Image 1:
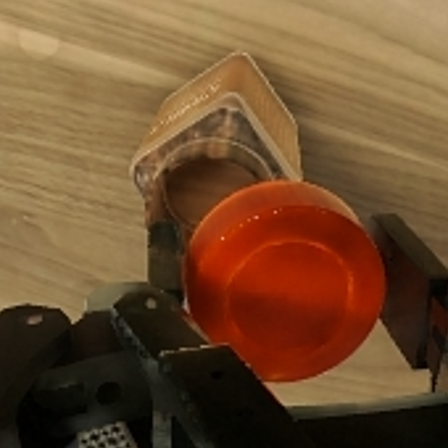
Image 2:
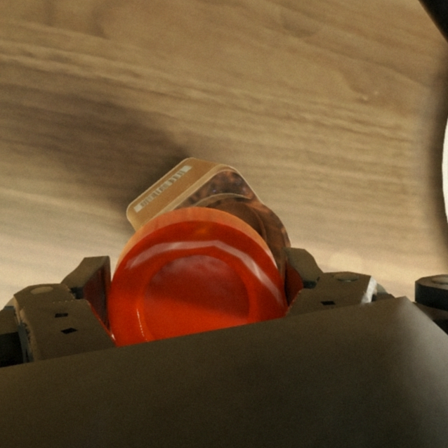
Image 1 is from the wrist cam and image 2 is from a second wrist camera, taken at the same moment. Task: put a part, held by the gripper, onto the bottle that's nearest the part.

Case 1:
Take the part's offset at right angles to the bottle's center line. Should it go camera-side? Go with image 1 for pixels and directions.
No.

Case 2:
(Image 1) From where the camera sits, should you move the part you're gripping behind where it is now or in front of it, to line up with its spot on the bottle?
Behind

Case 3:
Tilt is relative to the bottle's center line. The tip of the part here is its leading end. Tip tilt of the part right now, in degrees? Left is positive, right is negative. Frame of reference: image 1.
+9°

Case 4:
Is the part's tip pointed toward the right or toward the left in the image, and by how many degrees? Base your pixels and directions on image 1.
Toward the left, 9°

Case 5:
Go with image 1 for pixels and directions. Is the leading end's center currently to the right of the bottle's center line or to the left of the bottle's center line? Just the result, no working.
right

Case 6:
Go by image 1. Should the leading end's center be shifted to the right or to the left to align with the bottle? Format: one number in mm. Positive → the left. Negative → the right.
18.6

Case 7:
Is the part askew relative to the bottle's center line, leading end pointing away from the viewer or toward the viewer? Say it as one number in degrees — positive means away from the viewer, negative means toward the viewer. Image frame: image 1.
4

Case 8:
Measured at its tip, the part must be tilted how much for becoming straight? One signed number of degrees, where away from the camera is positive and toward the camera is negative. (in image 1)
-4°
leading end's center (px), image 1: [277, 269]
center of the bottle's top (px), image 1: [209, 216]
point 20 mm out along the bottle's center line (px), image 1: [203, 247]
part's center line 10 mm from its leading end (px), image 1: [285, 288]
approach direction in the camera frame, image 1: [0.15, -0.33, 0.93]
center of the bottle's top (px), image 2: [235, 254]
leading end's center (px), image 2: [196, 288]
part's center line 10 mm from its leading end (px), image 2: [196, 300]
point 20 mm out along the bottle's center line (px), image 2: [251, 267]
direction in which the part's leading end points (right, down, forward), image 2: [0.00, -0.15, 0.99]
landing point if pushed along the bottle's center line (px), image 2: [177, 263]
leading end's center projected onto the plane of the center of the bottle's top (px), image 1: [277, 214]
